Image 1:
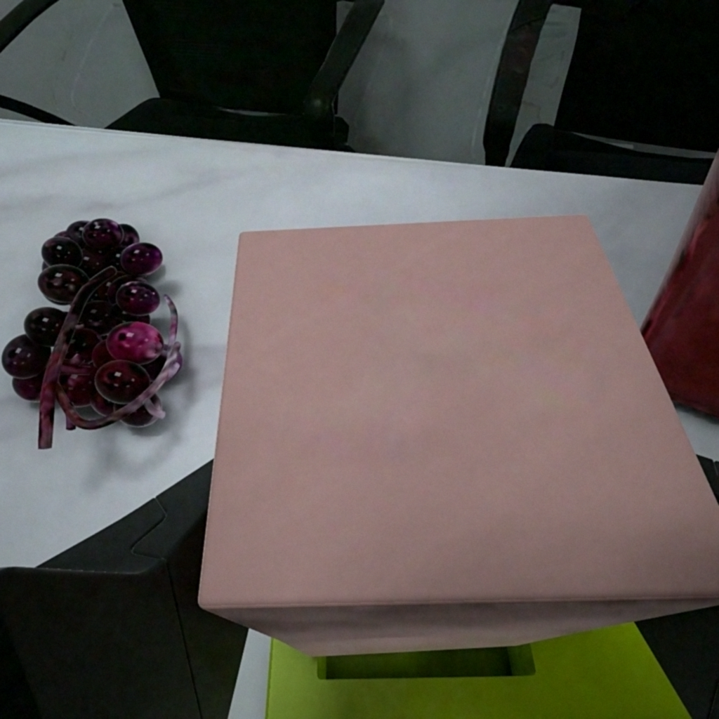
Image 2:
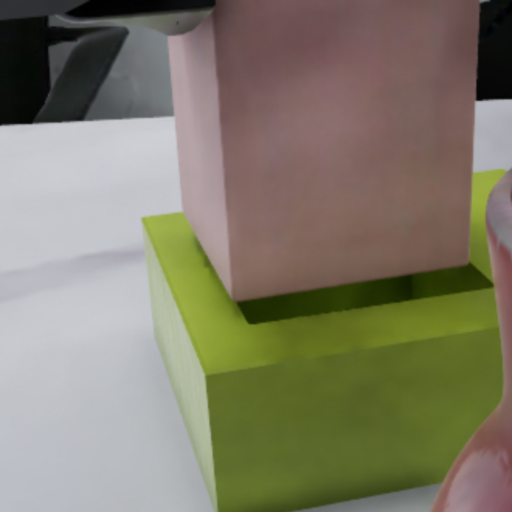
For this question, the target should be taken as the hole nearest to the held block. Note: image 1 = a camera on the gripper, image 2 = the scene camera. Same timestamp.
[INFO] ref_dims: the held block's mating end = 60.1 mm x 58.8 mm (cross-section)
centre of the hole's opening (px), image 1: x=415, y=564
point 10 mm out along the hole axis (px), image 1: x=417, y=555
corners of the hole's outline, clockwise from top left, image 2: x=200, y=236, x=411, y=207, x=496, y=287, x=247, y=326
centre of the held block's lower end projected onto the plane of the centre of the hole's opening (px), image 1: x=401, y=548
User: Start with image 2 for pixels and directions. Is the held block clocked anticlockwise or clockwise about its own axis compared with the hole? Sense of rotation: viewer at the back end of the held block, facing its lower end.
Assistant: anticlockwise
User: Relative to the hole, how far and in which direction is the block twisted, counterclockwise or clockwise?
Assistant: It's twisted 2° counterclockwise.
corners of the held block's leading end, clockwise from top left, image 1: x=307, y=461, x=479, y=451, x=518, y=645, x=306, y=658
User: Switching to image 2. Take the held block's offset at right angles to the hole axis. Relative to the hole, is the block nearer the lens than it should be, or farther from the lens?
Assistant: Farther
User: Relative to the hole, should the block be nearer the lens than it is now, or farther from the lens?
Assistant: Nearer
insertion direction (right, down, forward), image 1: [0.03, 0.60, 0.80]
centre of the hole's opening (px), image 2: x=338, y=260
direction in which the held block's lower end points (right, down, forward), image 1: [0.03, 0.55, 0.83]
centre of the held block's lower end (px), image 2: x=317, y=238
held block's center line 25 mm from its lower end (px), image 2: x=315, y=146
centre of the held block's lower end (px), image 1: x=402, y=544
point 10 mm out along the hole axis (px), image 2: x=337, y=223
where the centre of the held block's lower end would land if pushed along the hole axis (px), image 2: x=318, y=255
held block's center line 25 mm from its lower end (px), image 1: x=406, y=522
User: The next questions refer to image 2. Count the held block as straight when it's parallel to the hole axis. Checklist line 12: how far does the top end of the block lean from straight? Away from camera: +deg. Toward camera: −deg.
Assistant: -3°
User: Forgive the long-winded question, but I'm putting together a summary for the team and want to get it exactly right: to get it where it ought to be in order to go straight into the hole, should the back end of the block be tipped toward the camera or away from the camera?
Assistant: Away
